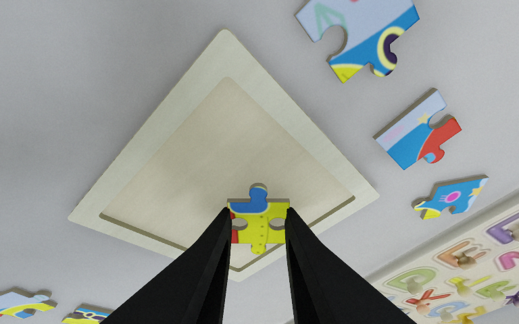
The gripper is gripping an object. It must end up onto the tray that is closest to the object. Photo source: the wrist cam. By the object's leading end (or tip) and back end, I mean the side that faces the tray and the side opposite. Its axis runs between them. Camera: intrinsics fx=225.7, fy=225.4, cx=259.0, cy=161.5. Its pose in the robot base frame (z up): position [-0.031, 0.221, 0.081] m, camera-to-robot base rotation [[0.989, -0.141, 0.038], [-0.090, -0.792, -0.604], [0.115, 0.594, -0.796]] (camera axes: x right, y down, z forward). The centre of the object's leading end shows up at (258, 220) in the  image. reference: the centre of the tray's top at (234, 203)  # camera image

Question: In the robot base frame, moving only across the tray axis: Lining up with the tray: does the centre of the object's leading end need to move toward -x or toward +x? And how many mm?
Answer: -x, 10.3 mm

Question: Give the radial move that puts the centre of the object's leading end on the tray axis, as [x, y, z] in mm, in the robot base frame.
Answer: [-10.3, 9.5, 0.0]

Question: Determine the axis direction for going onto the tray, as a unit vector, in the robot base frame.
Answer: [0.00, 0.00, -1.00]

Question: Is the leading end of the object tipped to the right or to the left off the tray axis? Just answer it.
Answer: right

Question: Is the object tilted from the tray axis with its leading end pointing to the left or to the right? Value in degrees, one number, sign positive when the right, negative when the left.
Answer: 6

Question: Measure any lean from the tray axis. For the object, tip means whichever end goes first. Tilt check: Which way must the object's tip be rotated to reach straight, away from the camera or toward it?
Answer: The tip must be rotated 5° toward the camera.

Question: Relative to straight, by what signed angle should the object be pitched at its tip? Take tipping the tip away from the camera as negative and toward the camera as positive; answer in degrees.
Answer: +5°

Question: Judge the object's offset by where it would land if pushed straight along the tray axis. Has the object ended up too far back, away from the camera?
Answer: Yes

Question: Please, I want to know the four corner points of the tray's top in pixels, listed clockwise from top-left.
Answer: (227, 70), (355, 194), (238, 269), (98, 212)

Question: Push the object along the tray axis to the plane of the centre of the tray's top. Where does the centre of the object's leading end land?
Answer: (257, 212)
